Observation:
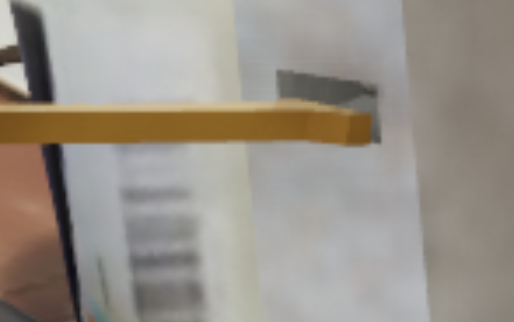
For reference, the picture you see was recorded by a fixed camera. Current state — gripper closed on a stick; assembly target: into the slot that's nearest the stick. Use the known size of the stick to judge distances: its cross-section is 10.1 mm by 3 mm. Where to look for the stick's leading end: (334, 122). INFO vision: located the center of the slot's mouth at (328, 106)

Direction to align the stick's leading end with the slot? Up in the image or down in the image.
Up
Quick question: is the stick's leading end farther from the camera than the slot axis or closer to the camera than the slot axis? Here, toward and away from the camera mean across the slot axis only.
Closer
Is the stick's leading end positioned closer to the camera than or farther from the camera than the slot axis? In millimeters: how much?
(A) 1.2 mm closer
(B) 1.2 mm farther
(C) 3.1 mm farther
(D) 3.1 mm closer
D
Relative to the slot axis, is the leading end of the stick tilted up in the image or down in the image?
Down
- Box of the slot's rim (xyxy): [275, 68, 382, 144]
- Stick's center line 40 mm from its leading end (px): (22, 125)
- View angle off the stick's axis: 45 deg
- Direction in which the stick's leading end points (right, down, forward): [0.76, 0.00, 0.65]
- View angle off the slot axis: 45 deg
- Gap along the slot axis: 3.1 mm
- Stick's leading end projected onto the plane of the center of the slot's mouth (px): (356, 113)
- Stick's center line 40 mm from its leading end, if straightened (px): (43, 236)
